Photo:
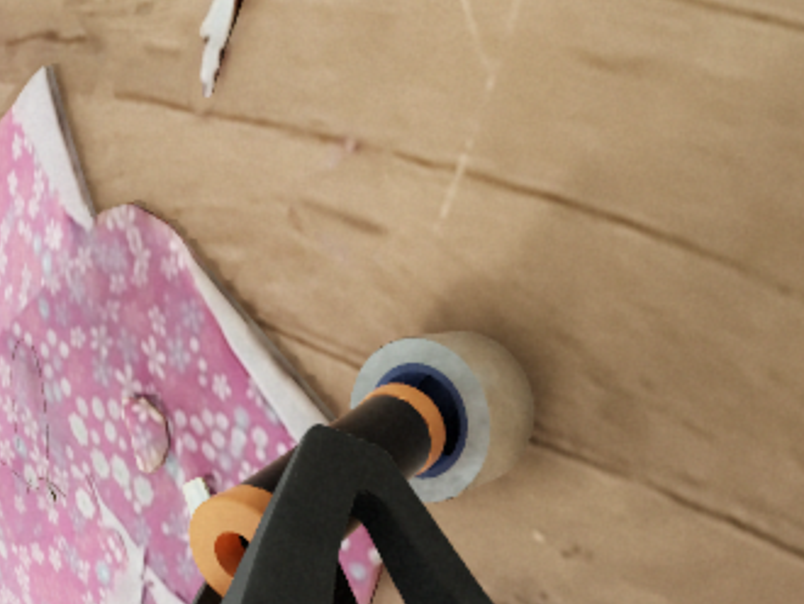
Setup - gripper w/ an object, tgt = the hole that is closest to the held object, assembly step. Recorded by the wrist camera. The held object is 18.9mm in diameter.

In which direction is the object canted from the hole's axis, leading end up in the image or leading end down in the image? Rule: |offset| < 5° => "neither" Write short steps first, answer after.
Leading end at [402, 427]
50 mm back along its center line: [263, 536]
If it were straight, that would be at [224, 478]
The difference has a component of 65.7 px down in the image
At about 6.5 px/mm, that's 65.7 / 6.5 = 10.1 mm
Its rear end leans asin(10.1 / 50) = 12° that way, so its leading end points up in the image
=> up
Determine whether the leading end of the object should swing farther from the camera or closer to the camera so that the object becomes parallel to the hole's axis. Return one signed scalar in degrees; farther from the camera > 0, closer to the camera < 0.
-4
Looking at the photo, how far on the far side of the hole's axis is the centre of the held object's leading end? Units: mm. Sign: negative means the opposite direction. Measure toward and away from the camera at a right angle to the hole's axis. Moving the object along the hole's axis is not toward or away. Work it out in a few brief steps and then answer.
Leading end at [402, 427], hole at [416, 421]
Gap along the axis ≈ 3.0 mm
Pushed straight in, it lands at [411, 425]
Its miss has a component of 6.2 px farther from the camera
Scale that way ≈ 4.04 px/mm
Offset = 6.2 / 4.04 = 1.5 mm
=> 1.5
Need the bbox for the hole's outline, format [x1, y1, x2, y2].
[375, 371, 460, 470]
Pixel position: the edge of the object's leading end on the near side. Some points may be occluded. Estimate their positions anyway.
[442, 416]
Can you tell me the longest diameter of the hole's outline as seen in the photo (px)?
100 px
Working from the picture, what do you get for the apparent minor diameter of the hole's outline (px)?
83 px
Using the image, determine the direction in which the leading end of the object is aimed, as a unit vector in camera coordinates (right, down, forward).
[0.43, -0.37, 0.82]
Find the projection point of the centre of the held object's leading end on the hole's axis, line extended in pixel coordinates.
[408, 423]
